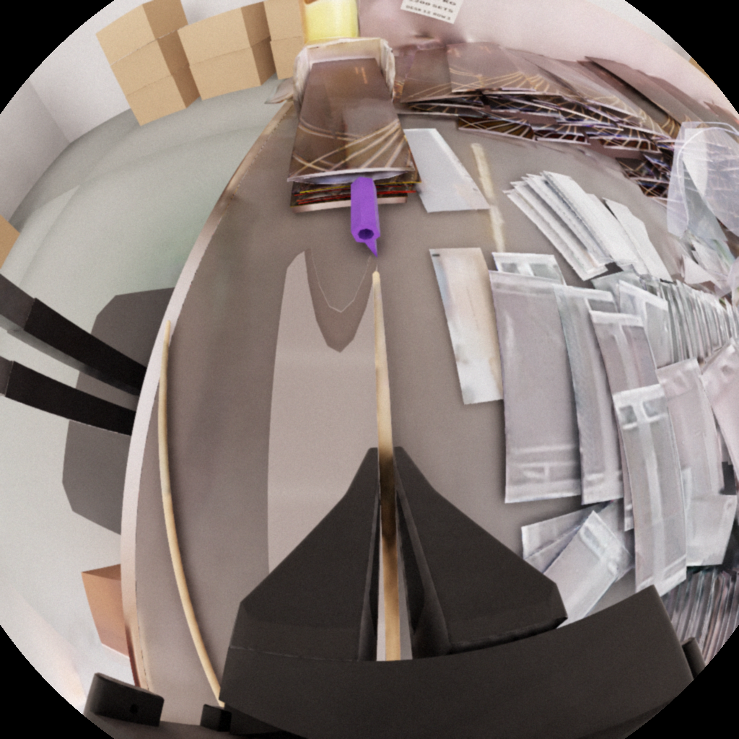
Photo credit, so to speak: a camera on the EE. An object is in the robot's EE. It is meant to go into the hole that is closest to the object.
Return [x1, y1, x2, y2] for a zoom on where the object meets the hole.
[290, 210, 420, 340]
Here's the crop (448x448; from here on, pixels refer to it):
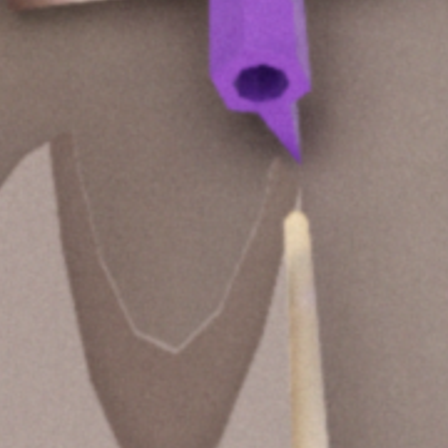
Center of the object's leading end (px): (295, 216)
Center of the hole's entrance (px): (261, 83)
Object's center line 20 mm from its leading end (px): (302, 331)
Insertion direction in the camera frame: [-0.04, -0.94, 0.33]
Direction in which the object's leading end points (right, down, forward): [-0.03, -0.91, 0.41]
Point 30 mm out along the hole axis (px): (268, 237)
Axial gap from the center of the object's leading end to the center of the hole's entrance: 27.9 mm
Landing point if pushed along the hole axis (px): (286, 74)
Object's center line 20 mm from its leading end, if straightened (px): (303, 338)
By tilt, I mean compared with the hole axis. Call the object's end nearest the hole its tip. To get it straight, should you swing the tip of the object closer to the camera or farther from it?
closer
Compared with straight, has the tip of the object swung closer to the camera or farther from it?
farther
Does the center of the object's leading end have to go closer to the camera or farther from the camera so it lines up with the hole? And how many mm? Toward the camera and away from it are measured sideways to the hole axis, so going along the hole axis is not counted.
1.7 mm farther
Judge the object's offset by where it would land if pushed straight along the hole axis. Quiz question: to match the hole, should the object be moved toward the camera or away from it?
Away from it
